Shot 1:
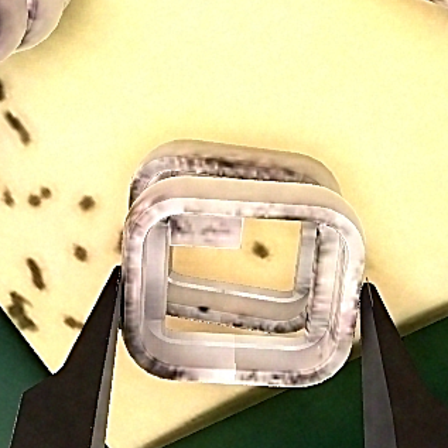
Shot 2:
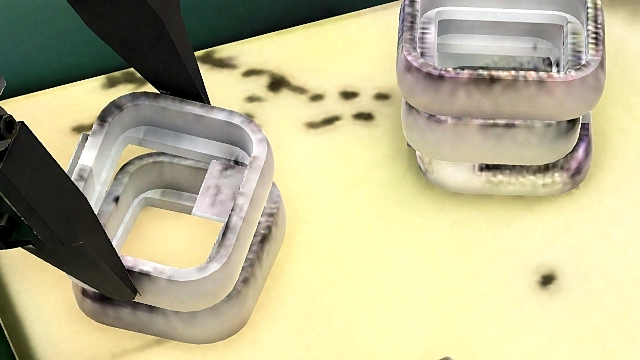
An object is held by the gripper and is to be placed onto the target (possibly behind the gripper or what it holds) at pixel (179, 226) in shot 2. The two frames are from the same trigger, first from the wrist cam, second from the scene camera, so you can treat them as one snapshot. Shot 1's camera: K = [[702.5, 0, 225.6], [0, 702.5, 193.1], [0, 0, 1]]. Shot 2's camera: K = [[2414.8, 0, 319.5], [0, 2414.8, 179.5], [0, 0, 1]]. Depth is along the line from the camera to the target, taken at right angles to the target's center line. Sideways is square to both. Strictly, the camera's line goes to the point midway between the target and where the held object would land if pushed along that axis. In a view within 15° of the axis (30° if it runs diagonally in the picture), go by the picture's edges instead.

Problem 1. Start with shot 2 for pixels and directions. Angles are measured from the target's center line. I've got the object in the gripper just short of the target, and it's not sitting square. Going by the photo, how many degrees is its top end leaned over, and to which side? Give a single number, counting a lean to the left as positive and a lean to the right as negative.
2°
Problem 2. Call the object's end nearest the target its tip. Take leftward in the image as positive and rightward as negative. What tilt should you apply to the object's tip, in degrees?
2°
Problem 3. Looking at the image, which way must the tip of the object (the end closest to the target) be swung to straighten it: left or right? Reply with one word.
left
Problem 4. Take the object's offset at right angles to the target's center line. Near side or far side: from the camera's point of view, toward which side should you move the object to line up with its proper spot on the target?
Far side
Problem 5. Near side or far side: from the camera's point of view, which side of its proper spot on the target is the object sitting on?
Near side
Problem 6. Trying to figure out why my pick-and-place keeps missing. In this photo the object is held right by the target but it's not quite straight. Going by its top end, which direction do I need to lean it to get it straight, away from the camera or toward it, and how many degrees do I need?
Away from the camera, 13°
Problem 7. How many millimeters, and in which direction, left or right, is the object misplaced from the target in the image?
2.9 mm, left
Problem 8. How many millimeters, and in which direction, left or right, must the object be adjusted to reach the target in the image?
2.9 mm, right
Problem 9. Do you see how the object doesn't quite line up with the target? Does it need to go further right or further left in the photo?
It needs to go further right.
